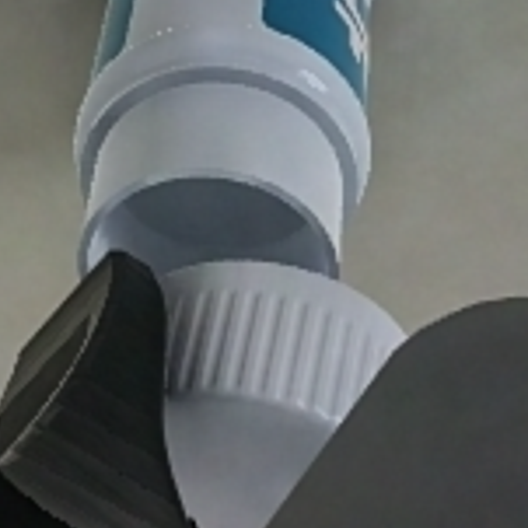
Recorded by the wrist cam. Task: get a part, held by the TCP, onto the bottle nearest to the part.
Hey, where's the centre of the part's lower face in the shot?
[266, 355]
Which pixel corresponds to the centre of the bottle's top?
[207, 273]
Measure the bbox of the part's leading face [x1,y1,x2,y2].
[120, 258, 417, 439]
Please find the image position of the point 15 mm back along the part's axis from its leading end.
[245, 460]
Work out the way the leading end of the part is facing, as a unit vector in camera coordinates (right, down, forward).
[0.20, -0.82, 0.53]
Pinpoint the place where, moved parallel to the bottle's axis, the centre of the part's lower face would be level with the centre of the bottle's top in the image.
[268, 330]
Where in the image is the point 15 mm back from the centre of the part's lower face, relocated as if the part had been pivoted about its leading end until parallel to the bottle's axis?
[259, 447]
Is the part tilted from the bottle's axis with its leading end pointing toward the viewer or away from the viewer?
Toward
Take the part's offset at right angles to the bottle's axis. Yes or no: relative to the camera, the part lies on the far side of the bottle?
Yes
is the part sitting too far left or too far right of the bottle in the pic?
too far right
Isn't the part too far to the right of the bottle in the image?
Yes
